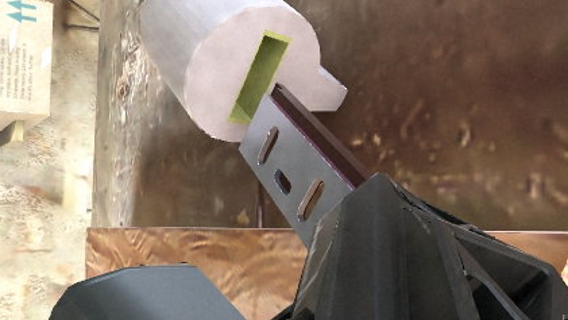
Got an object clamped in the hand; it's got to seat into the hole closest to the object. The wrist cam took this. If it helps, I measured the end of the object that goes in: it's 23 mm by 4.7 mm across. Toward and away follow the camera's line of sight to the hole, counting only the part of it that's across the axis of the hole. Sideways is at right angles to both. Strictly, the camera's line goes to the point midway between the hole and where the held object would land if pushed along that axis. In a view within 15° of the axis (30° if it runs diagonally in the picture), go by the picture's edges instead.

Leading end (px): (260, 117)
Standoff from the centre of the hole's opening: 10.4 mm

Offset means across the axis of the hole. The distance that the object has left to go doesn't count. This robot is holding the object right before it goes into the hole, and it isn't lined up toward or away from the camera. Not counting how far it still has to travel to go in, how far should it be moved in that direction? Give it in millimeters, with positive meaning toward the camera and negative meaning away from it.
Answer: +1.7 mm

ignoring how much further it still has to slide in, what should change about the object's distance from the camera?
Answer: make it closer
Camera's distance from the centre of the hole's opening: 14.2 cm

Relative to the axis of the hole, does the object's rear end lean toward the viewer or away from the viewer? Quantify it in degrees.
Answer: Toward, 8 degrees

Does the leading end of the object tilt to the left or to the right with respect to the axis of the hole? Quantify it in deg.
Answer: 0 degrees

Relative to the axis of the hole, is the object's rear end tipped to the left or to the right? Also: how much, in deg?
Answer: 0 degrees
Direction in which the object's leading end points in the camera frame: [-0.47, -0.58, 0.67]
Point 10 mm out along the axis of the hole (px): (273, 98)
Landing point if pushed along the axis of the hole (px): (244, 99)
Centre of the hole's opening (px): (257, 80)
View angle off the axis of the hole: 41 degrees
